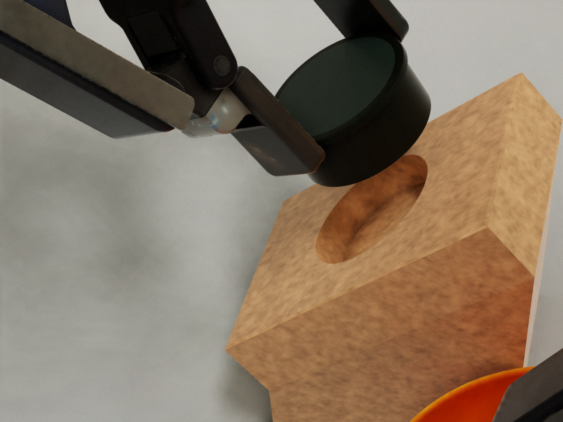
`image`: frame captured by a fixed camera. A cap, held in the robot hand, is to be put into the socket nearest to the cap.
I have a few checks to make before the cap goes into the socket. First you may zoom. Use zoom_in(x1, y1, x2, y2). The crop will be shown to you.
zoom_in(223, 0, 563, 340)
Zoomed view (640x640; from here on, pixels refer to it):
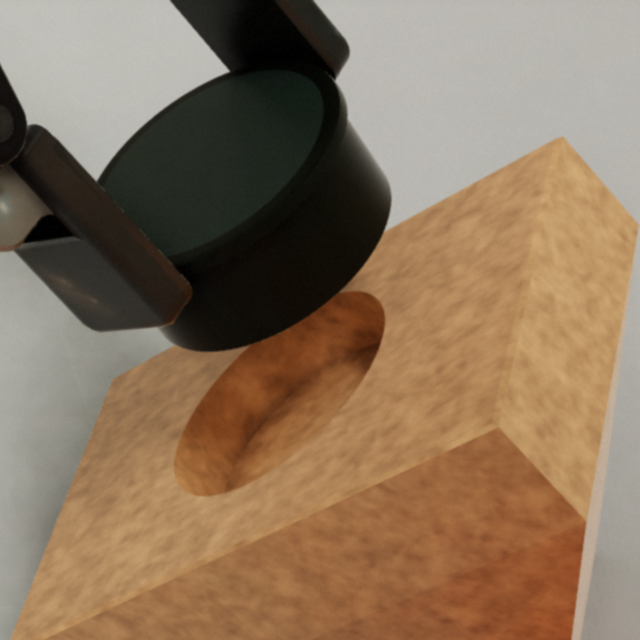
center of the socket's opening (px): (277, 392)
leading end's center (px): (270, 251)
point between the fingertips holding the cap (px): (236, 203)
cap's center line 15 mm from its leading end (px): (223, 185)
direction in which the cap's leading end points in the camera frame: [0.53, 0.65, 0.54]
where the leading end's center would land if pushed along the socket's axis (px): (344, 329)
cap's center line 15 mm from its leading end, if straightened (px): (209, 186)
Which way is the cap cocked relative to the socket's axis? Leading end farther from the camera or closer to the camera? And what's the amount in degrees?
11° farther
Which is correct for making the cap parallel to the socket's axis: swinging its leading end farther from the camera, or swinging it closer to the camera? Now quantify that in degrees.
11° closer
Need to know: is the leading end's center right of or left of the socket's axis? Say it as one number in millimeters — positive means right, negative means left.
+14.9
